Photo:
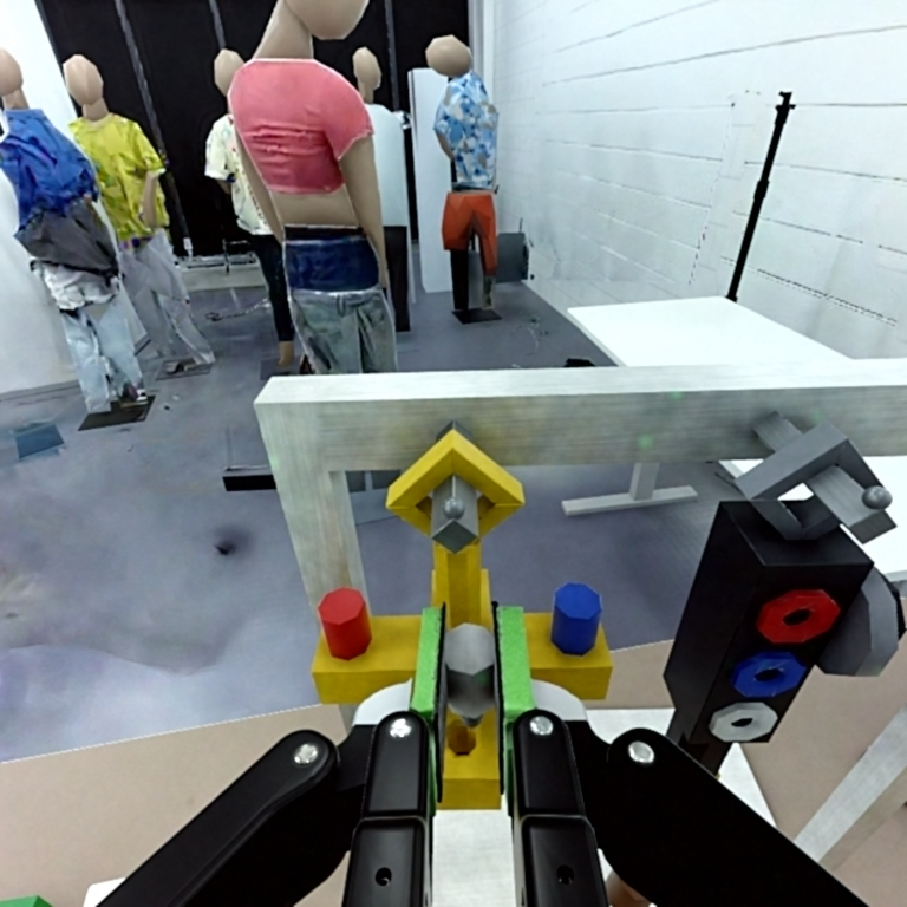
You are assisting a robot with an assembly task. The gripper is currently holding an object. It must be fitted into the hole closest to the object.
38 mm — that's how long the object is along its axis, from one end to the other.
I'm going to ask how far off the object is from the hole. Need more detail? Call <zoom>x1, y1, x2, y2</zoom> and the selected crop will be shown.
<zoom>380, 650, 520, 790</zoom>
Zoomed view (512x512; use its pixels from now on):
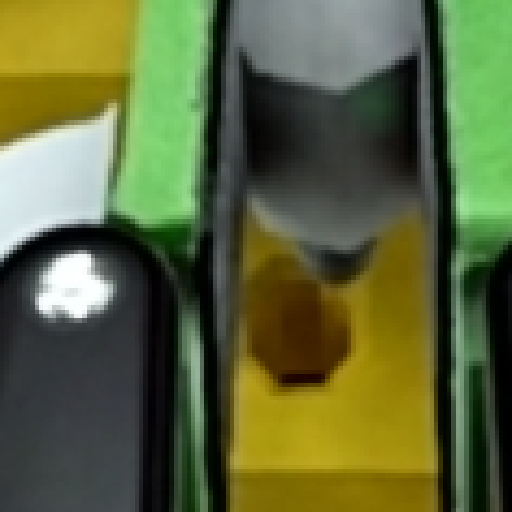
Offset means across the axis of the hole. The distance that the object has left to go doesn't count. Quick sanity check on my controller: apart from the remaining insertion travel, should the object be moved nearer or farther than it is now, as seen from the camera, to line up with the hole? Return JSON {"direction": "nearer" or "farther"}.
{"direction": "nearer"}
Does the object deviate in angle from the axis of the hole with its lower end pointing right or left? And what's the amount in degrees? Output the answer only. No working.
right, 1°
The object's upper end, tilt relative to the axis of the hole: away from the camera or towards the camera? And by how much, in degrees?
away, 1°
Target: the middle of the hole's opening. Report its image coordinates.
[300, 322]
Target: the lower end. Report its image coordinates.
[336, 269]
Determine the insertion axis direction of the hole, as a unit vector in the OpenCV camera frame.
[0.03, 0.84, 0.55]
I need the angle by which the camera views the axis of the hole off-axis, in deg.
27°
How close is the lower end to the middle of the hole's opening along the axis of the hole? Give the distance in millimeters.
3.3 mm
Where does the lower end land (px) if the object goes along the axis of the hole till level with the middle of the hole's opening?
[337, 290]
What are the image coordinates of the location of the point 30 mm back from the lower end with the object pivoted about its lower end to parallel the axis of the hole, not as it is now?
[331, 61]
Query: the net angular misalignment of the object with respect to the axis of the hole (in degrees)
1°
